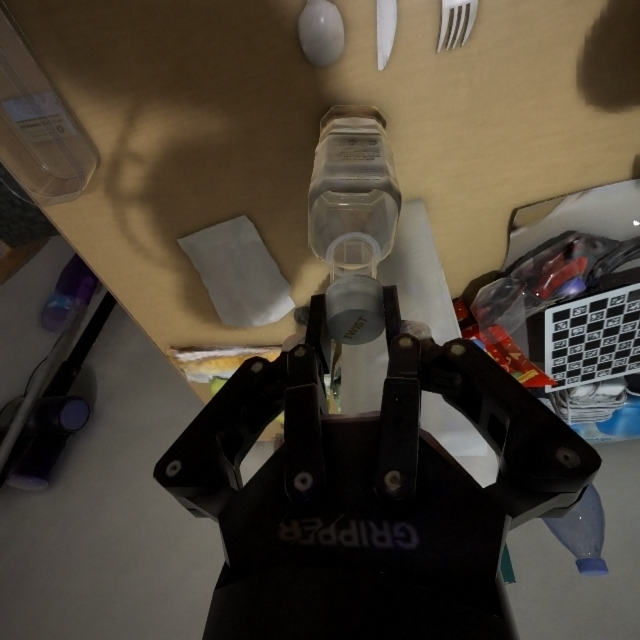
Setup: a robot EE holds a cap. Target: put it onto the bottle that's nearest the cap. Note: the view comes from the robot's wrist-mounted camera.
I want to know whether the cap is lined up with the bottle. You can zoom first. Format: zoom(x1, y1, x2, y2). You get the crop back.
zoom(290, 240, 410, 360)
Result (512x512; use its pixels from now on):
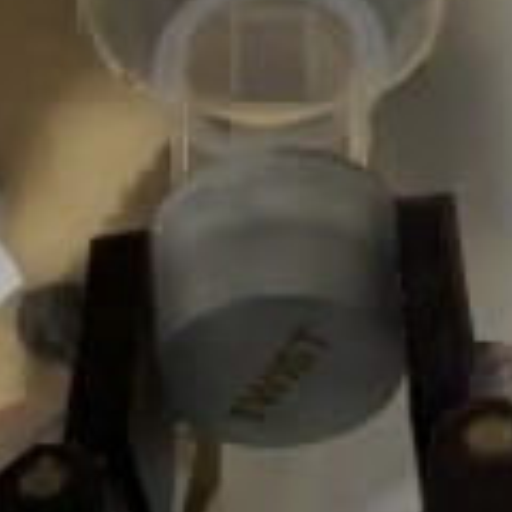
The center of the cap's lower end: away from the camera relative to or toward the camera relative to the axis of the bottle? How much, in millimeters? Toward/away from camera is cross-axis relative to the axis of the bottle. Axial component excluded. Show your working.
Leading end at [274, 240], bottle at [269, 166]
Gap along the axis ≈ 11.6 mm
Pushed straight on, it lands at [274, 180]
Its miss has a component of 14.3 px away from the camera
Scale that way ≈ 6.05 px/mm
Offset = 14.3 / 6.05 = 2.4 mm
Answer: 2.4 mm away
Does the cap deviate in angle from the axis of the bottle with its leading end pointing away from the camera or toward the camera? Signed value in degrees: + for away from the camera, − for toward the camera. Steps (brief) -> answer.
Leading end at [274, 240]
20 mm back along its center line: [279, 366]
If it were straight, that would be at [275, 356]
The difference has a component of 9.8 px away from the camera
At about 6.0 px/mm, that's 9.8 / 6.0 = 1.6 mm
Its tail end leans asin(1.6 / 20) = 5° that way, so its leading end points toward the camera
Answer: -5
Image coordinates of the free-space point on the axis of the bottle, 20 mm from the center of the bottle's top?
[270, 272]
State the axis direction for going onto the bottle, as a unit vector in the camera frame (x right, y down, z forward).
[0.06, -0.71, 0.70]
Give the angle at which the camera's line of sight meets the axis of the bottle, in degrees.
39
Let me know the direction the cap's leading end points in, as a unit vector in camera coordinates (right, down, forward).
[0.03, -0.77, 0.64]
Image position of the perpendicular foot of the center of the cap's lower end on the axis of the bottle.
[270, 226]
